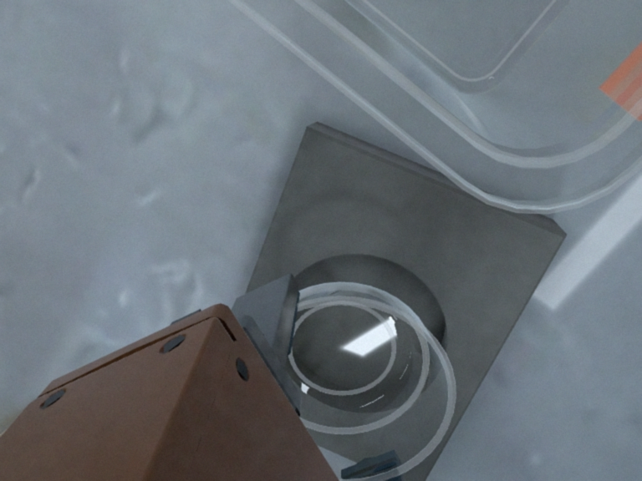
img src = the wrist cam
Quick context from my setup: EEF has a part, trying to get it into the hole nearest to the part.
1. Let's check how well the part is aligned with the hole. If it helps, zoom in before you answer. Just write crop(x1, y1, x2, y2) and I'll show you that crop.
crop(90, 101, 470, 481)
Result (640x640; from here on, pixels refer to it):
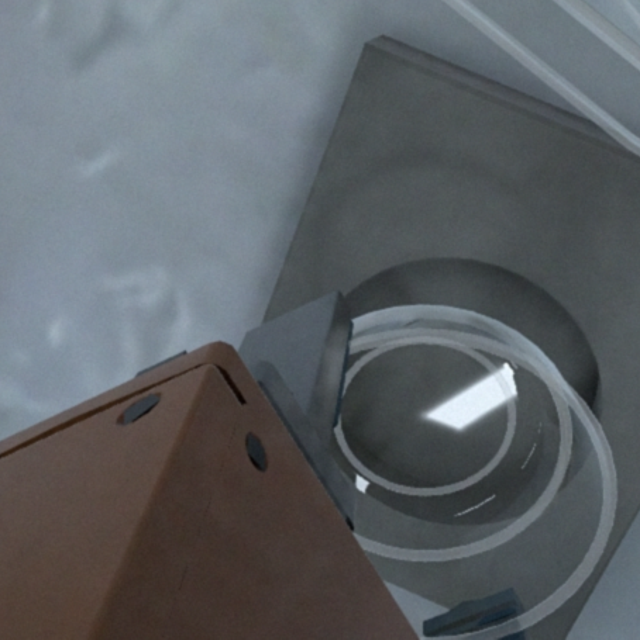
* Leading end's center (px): (423, 415)
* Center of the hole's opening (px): (451, 397)
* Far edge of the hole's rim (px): (419, 519)
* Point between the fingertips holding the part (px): (393, 482)
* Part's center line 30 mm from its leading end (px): (423, 487)
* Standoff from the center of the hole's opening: 9.5 mm
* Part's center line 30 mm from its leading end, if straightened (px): (405, 478)
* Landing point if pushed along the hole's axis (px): (428, 397)
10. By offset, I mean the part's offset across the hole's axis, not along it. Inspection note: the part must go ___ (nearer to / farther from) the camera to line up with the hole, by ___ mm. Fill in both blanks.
Nearer to, 1.9 mm
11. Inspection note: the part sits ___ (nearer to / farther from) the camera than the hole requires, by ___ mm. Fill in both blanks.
Farther from, 1.9 mm
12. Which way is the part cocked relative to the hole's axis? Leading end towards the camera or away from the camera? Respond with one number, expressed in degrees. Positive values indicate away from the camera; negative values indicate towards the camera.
-2.0
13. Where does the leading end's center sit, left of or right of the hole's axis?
Left
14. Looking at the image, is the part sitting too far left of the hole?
Yes
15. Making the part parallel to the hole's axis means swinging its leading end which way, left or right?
Right
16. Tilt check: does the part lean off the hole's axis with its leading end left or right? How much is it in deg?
Left, 8.2°
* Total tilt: 8.4°
